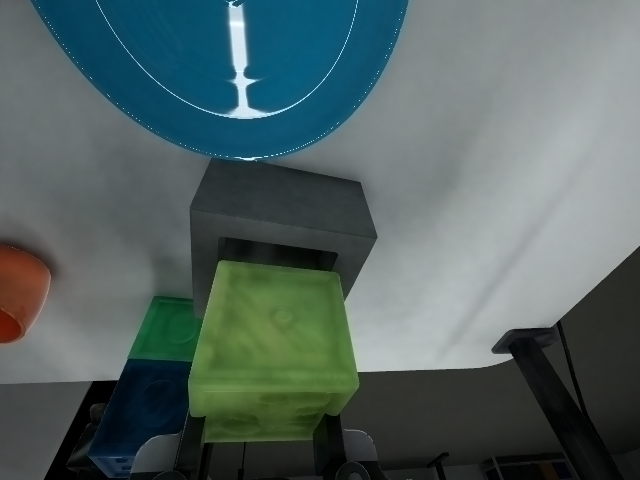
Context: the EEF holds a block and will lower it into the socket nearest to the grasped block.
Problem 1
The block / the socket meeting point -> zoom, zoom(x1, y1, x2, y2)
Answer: zoom(180, 200, 440, 460)
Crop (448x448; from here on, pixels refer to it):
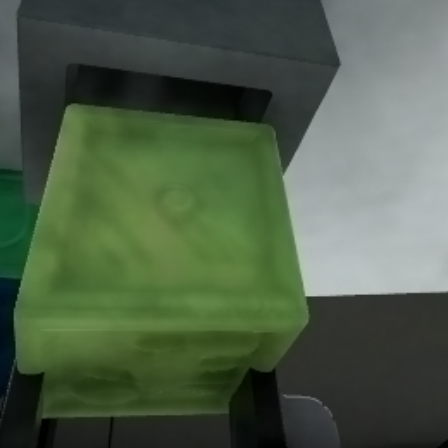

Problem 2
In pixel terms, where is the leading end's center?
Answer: (160, 175)

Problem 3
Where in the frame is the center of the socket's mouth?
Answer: (159, 142)

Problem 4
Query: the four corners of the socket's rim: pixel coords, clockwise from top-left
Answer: (65, 61), (274, 91), (227, 202), (60, 186)

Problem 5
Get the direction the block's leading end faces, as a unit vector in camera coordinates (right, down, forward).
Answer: [-0.09, -0.65, 0.76]

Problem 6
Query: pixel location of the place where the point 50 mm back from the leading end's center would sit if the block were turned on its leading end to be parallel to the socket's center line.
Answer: (148, 362)

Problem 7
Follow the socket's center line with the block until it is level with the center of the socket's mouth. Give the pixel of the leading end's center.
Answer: (161, 148)

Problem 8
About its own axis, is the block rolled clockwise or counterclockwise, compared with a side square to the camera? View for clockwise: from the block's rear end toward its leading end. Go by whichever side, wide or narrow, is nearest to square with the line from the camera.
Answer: Clockwise

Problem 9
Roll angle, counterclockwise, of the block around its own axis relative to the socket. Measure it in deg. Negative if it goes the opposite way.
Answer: 1

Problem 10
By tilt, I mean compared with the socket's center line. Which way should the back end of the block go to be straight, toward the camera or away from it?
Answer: Away from the camera, by 2°.

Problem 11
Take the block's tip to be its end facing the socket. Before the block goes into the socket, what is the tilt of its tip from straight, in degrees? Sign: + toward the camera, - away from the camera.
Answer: -2°

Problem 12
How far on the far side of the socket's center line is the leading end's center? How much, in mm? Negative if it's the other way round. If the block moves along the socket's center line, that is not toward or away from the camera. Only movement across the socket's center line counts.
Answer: 2.9

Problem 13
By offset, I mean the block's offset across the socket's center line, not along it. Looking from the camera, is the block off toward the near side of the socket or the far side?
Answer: Far side

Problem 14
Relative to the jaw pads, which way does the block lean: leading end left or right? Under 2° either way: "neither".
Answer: neither
